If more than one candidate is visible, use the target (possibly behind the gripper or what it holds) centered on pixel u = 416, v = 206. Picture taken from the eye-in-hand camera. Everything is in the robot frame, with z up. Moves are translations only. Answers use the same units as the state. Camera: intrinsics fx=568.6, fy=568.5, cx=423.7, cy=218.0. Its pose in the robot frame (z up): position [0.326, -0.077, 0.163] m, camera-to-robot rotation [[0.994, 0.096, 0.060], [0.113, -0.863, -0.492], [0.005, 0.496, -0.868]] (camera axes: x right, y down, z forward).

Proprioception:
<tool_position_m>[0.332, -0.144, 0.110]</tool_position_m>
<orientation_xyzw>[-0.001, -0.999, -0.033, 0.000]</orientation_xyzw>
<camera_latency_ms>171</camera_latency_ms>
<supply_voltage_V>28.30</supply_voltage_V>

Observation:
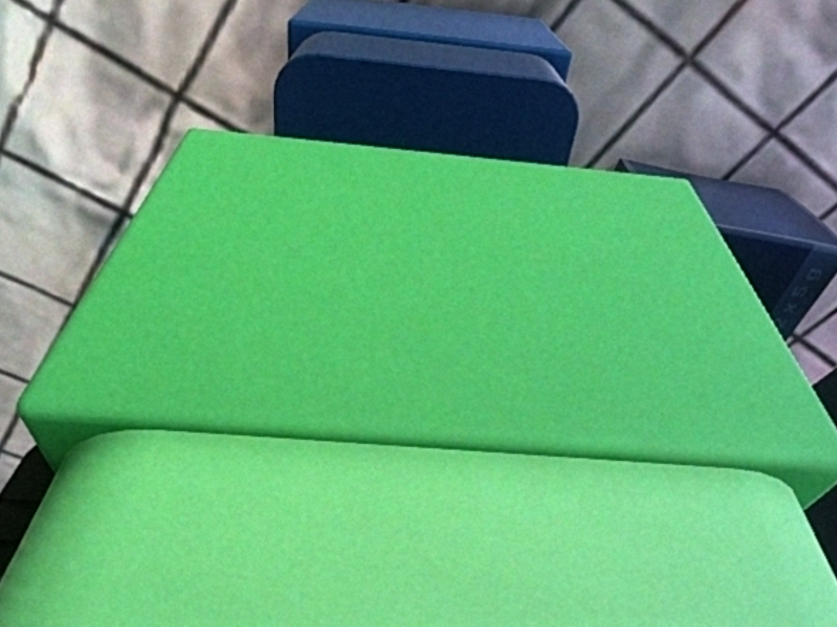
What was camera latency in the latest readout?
171 ms
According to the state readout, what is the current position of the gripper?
[0.332, -0.144, 0.110]
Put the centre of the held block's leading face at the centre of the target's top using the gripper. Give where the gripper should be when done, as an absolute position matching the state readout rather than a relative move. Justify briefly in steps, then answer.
Now at [0.332, -0.144, 0.110]
Move by [-0.001, 0.000, -0.036]
x: 0.332 - 0.001 = 0.331
y: -0.144 + 0.000 = -0.144
z: 0.110 - 0.036 = 0.074
Answer: [0.331, -0.144, 0.074]
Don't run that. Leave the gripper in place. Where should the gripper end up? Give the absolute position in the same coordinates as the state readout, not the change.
[0.332, -0.144, 0.110]
